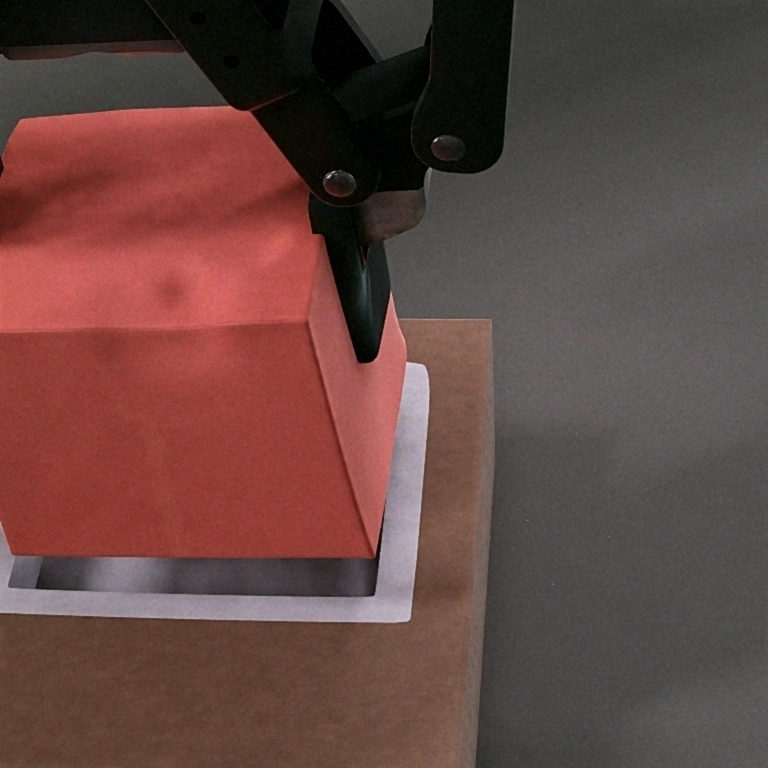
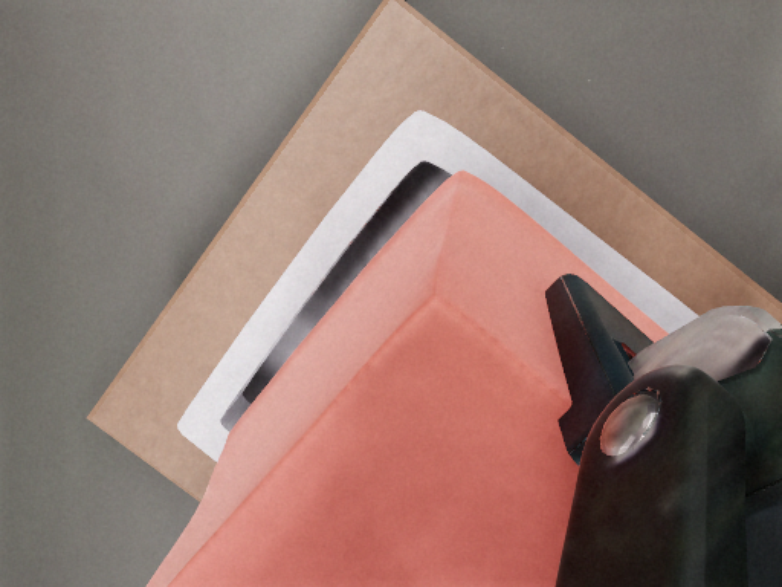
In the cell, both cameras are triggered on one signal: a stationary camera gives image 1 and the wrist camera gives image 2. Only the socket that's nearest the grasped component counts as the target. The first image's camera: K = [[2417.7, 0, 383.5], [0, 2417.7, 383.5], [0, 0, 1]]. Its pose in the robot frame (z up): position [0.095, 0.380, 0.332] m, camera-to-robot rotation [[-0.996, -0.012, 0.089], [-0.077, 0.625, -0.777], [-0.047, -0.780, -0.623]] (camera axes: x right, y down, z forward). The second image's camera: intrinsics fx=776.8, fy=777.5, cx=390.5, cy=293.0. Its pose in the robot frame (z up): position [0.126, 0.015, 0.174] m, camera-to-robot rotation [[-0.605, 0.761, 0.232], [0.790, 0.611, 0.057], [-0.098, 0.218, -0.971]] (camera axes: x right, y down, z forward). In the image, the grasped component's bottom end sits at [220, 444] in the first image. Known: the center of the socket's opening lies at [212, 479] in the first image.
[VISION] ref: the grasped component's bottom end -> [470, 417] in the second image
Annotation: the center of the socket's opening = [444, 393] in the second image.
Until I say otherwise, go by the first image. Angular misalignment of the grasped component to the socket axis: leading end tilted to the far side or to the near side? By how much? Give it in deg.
Far side, 1 degree
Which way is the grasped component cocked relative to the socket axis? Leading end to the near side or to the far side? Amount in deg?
Far side, 1 degree
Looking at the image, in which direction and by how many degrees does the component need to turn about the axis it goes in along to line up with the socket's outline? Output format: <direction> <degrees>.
counterclockwise 3
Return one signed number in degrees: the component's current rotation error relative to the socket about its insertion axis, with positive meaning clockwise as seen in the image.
3
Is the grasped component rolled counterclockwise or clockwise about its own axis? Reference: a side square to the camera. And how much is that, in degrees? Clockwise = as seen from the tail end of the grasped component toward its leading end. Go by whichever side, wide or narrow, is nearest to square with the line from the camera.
Clockwise, 18 degrees
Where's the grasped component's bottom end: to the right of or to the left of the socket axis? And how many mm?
Right, 2.3 mm
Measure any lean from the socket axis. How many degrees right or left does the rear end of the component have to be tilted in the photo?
4° right.
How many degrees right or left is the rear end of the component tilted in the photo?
4° left.
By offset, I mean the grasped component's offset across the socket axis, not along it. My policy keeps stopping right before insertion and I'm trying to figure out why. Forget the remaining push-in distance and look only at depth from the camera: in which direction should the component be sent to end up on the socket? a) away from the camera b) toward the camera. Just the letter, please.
a
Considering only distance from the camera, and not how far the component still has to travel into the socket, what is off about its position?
It is too close to the camera
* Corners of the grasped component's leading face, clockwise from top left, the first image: [82, 341], [414, 335], [375, 562], [9, 563]
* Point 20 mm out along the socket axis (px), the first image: [202, 396]
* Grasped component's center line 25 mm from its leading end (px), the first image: [196, 340]
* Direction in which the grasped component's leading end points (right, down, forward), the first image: [0.12, 0.76, 0.64]
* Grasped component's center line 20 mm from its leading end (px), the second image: [467, 477]
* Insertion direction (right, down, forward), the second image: [0.10, -0.22, 0.97]
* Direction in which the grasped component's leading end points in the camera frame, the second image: [0.11, -0.29, 0.95]
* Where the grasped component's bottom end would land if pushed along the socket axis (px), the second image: [470, 393]
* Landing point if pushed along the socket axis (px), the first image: [225, 492]
